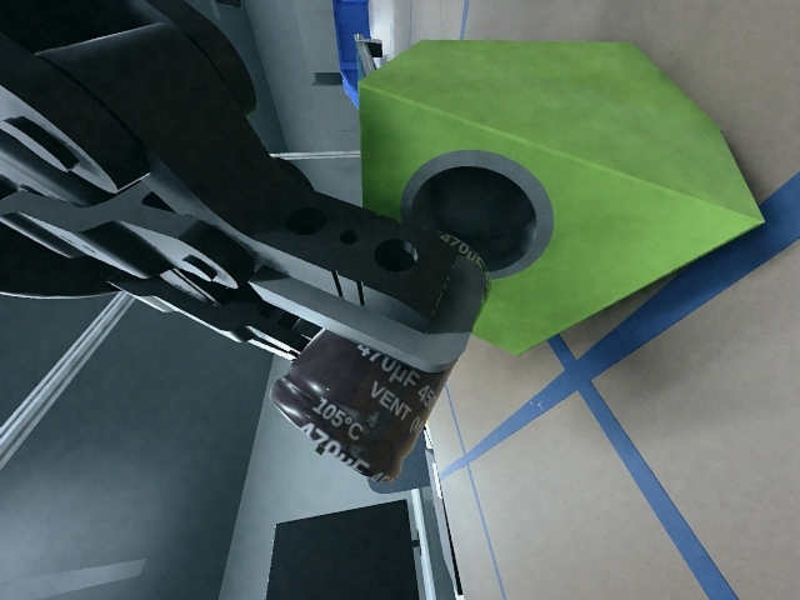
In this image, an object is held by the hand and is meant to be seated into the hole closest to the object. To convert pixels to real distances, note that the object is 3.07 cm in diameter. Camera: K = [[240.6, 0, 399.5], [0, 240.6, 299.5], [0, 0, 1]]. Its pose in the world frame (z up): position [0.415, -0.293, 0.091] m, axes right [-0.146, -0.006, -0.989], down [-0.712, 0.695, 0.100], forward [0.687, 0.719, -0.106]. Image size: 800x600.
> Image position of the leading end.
[440, 271]
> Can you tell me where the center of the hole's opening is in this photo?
[466, 229]
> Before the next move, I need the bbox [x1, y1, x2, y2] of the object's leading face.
[397, 227, 492, 306]
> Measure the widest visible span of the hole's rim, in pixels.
127 px
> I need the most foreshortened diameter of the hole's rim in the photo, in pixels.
104 px
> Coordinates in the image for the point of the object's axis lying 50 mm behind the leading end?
[330, 436]
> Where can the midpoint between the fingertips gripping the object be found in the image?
[422, 343]
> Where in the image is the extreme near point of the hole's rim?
[495, 171]
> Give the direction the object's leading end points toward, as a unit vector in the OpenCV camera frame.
[0.53, -0.72, 0.45]
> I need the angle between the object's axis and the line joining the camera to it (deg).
52°
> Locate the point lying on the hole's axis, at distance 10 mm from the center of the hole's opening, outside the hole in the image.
[456, 252]
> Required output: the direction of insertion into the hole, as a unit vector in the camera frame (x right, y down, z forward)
[0.42, -0.77, 0.48]
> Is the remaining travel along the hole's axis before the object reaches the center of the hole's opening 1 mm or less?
No
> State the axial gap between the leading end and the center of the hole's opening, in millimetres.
11.9 mm
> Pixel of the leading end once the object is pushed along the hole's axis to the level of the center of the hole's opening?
[453, 245]
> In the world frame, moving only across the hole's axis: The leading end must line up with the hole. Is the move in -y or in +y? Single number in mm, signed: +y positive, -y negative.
-7.1
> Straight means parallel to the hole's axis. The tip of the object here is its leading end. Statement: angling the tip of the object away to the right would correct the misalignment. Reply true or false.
false
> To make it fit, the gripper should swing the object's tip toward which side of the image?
Left
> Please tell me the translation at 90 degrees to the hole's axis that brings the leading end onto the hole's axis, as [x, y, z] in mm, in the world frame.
[-2.9, -7.1, -1.9]
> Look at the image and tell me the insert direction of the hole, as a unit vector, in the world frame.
[0.81, -0.19, -0.55]
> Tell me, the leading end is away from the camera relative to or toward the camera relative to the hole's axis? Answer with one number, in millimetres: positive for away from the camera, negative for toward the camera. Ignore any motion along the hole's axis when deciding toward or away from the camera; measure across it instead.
7.8
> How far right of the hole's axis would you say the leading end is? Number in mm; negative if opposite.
-1.6
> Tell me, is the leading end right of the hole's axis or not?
No
